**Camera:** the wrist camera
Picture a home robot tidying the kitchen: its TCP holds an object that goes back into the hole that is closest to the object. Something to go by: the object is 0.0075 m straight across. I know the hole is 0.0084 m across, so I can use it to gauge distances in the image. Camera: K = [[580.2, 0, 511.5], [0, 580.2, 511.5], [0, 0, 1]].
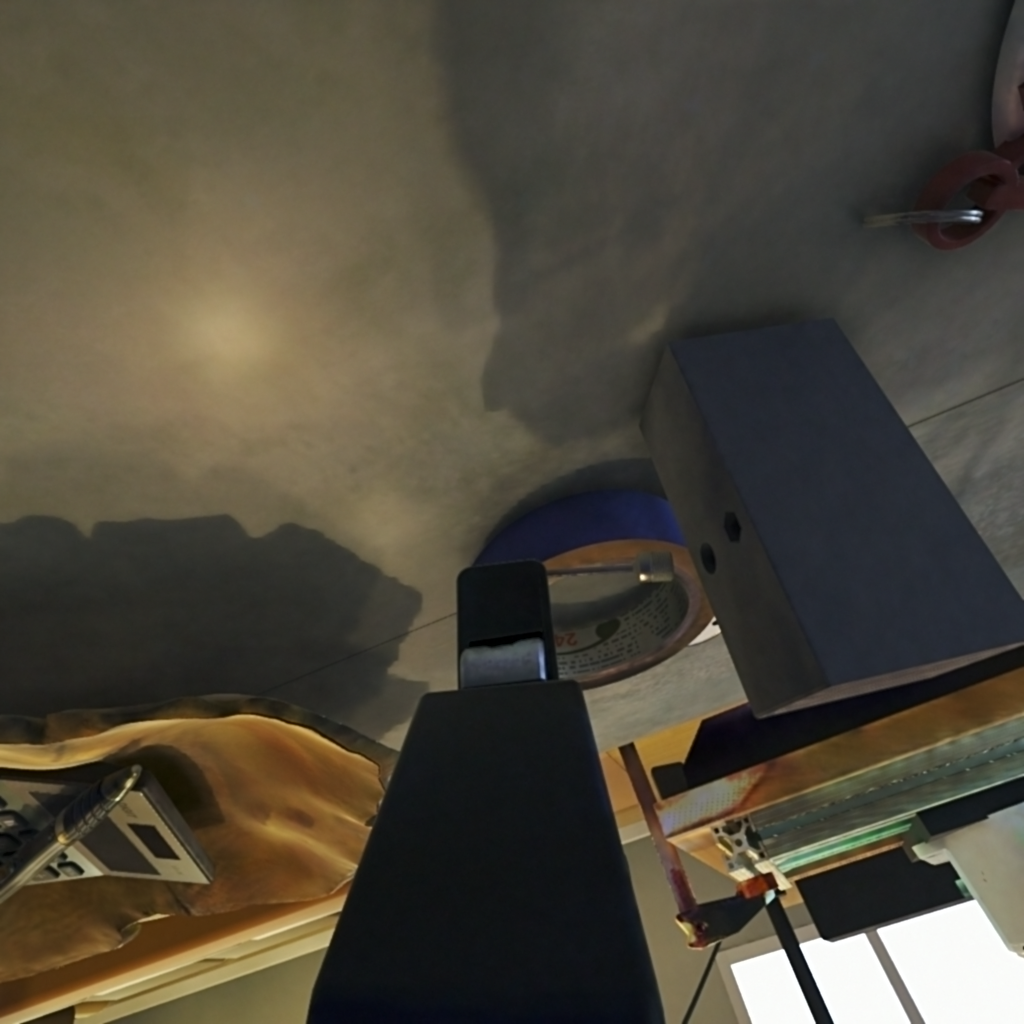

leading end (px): (671, 565)
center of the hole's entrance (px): (708, 558)
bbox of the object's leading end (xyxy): [668, 550, 674, 580]
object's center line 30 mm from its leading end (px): (549, 573)
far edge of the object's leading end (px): (668, 566)
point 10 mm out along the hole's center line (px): (671, 565)
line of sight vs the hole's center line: 65 deg
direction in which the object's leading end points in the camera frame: [0.99, -0.08, -0.09]
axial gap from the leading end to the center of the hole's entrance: 12 mm
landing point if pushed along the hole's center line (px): (717, 556)
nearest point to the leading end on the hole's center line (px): (663, 567)

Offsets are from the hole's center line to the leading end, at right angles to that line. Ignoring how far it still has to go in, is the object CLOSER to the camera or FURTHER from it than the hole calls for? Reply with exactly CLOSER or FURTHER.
CLOSER

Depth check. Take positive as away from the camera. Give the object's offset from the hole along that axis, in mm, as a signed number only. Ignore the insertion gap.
-5

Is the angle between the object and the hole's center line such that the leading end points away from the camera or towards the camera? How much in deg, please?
towards, 11 deg

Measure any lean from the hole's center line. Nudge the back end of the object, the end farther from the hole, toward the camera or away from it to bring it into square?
Toward the camera
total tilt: 14 deg
